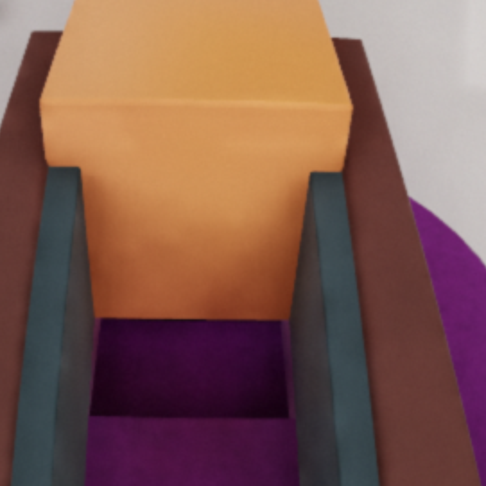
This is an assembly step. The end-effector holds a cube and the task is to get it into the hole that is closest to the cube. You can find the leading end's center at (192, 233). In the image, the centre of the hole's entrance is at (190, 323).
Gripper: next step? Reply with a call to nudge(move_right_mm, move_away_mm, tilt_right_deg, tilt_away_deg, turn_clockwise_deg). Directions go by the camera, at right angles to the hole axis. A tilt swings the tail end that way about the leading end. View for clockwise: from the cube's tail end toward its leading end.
nudge(-0.1, -0.1, 0, 0, 0)
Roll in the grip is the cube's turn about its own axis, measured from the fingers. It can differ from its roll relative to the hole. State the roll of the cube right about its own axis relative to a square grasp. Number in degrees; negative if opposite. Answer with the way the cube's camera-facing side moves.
0
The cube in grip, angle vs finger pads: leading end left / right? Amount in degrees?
0°
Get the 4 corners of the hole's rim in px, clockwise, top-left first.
(93, 244), (289, 248), (309, 418), (68, 415)
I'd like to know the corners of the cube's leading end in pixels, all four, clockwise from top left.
(92, 162), (293, 165), (318, 322), (64, 319)
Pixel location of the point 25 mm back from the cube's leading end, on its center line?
(196, 47)
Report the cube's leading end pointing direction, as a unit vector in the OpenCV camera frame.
[-0.05, 0.76, 0.65]
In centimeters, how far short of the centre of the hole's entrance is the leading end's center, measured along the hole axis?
1.59 cm
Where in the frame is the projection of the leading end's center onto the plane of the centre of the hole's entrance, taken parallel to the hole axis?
(190, 323)
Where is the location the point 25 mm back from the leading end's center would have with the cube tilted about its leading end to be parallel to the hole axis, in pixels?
(195, 48)
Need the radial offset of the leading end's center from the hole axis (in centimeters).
0.01 cm
